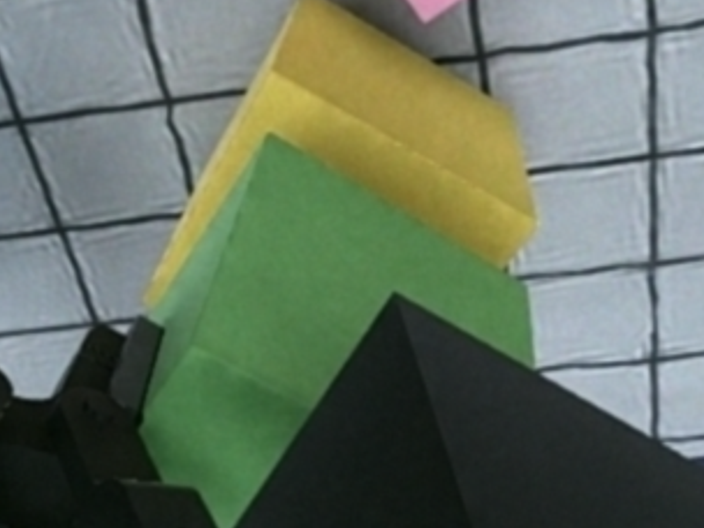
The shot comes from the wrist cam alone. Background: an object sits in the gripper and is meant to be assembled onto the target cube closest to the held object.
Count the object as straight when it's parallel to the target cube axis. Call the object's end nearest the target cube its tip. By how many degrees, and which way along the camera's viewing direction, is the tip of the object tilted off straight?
4.0° toward the camera
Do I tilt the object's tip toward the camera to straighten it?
No.
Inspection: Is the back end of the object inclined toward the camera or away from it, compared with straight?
The back end is inclined 4.0° away from the camera.
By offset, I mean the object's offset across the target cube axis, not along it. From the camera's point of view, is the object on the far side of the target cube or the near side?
The far side
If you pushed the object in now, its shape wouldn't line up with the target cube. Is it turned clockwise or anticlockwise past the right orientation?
It's turned clockwise past it.
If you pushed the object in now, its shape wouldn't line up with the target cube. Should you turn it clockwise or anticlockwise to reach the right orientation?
Turn it anticlockwise.
